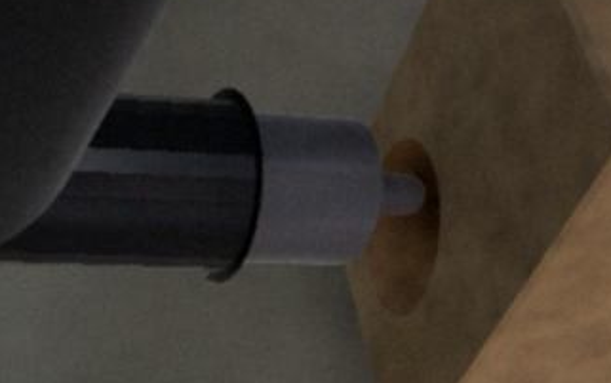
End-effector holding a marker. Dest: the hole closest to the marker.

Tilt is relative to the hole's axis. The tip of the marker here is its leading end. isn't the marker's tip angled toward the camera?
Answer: no
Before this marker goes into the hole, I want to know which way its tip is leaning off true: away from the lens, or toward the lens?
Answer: Away from the lens
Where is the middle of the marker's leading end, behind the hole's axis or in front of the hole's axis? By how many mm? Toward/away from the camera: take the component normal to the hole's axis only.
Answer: In front, 11 mm
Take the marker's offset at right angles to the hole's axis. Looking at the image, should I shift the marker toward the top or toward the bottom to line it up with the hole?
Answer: Shift it toward the bottom of the image.
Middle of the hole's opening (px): (401, 228)
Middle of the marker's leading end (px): (421, 195)
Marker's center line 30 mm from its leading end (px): (166, 183)
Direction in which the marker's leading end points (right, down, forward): [0.95, -0.01, 0.31]
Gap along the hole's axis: 3 mm
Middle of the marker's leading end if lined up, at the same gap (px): (381, 227)
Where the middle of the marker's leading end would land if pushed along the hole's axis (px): (443, 195)
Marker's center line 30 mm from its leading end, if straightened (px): (154, 187)
